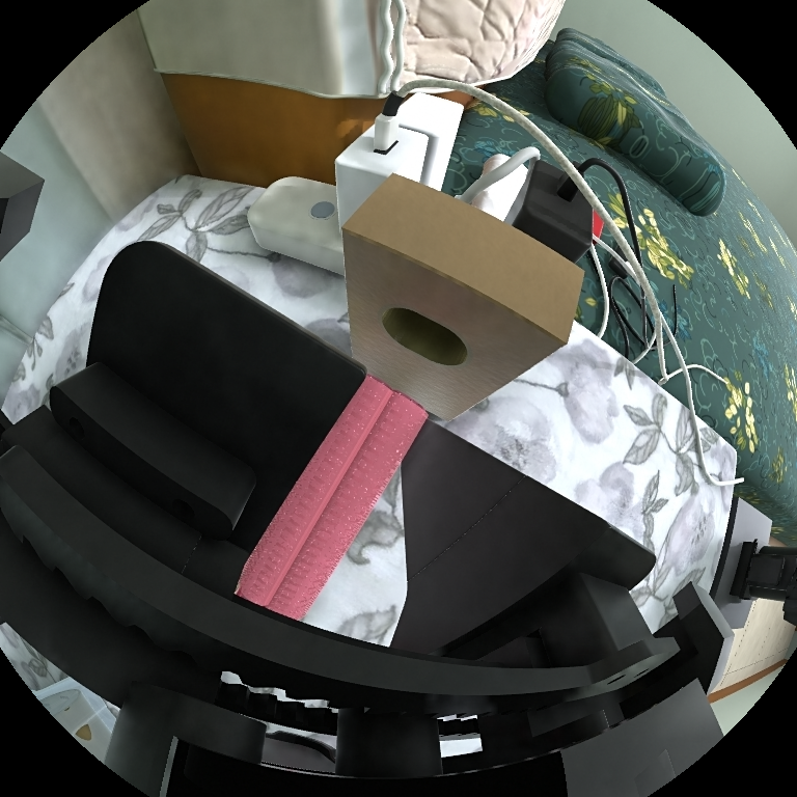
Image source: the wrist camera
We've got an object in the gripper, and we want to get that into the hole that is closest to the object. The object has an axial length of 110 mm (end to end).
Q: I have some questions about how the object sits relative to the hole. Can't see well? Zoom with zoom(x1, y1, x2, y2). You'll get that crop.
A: zoom(100, 140, 590, 630)
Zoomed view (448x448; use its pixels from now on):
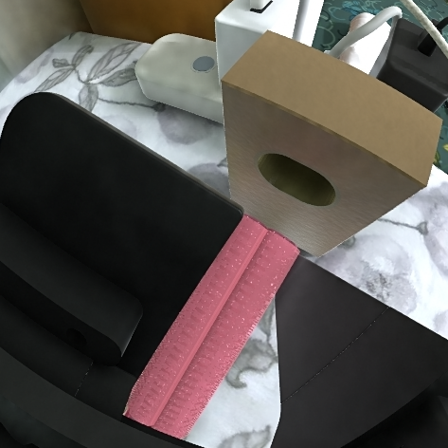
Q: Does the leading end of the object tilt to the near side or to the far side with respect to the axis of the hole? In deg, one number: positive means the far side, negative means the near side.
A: -8
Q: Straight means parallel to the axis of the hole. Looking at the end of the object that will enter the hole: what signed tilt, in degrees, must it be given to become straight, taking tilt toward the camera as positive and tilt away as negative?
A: -8°
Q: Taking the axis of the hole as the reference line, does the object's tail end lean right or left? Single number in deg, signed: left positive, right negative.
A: +2
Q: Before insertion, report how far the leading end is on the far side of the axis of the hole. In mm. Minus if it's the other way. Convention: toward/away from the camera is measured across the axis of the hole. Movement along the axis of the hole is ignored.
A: +8.4
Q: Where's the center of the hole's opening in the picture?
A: (295, 181)
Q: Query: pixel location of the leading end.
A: (267, 229)
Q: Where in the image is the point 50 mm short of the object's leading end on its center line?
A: (196, 350)
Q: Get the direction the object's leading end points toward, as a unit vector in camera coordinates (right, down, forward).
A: [0.51, -0.86, 0.10]
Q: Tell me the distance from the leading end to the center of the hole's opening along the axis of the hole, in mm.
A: 17.4 mm
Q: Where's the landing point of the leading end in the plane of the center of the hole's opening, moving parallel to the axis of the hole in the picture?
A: (289, 189)
